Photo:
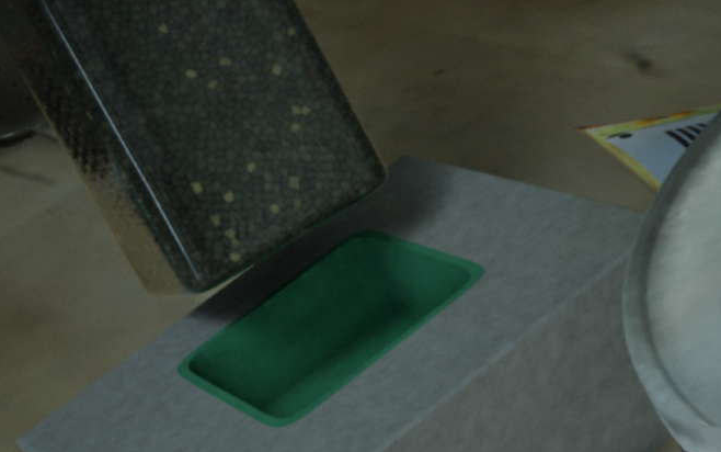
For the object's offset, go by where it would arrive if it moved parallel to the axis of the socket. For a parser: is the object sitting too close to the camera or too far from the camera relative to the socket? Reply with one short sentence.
It is too far from the camera.
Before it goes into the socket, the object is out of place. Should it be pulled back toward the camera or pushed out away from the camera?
Pulled back
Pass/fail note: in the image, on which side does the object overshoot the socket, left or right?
Left
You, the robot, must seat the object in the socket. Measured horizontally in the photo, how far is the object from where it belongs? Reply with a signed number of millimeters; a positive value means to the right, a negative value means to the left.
-2 mm
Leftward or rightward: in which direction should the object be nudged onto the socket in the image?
Rightward
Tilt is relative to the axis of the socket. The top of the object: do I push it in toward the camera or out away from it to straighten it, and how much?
In toward the camera, 16 degrees
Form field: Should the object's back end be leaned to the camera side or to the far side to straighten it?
The back end should be leaned 16° to the camera side.
